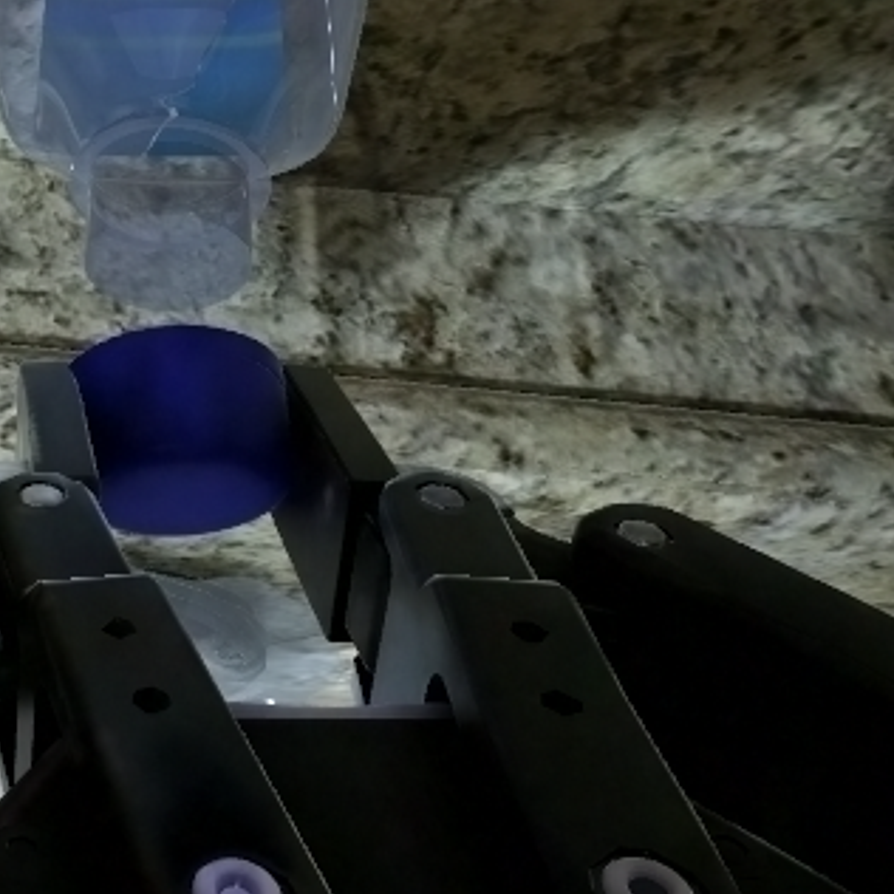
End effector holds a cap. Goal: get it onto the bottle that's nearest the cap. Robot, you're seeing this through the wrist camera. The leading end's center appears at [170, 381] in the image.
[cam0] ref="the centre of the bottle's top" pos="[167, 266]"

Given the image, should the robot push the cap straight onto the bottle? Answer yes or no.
No. Tilt the cap's rear end 5.2 degrees left, pivoting on its leading end. Shift the cap 1 mm left and 2 mm away from the camera. Then slide it straight on.
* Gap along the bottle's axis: 21 mm
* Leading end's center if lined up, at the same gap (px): [165, 389]
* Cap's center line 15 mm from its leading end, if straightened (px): [168, 478]
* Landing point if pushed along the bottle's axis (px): [171, 256]
